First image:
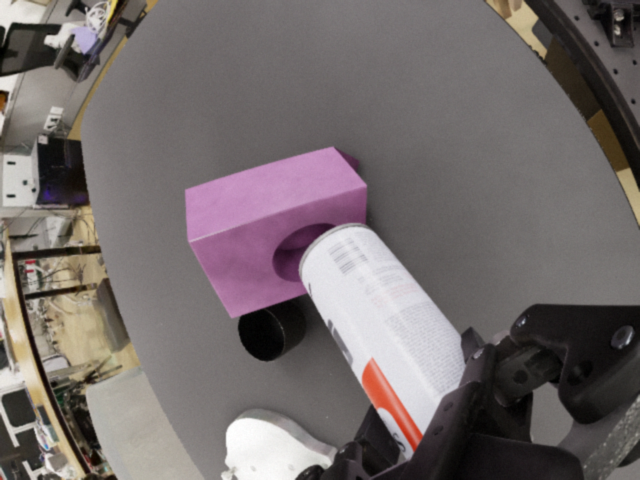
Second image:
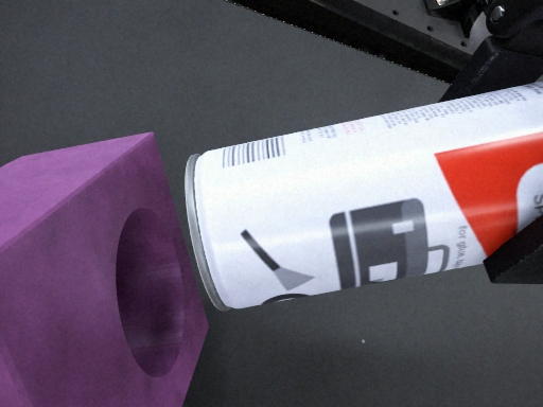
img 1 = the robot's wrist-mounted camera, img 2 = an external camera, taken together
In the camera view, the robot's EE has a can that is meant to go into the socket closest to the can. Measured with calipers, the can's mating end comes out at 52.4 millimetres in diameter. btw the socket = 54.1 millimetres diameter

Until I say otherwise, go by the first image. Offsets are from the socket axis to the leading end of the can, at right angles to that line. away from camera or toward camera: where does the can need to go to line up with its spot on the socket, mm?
away from camera, 9 mm
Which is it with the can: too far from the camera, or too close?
Too close to the camera, 9 mm.
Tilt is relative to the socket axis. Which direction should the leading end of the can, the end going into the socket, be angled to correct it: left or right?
right
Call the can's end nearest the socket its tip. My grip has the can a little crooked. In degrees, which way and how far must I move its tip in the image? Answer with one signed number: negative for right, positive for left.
-5°
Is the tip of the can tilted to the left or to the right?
The tip is tilted to the left.
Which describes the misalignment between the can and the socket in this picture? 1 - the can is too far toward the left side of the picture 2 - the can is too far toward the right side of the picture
2
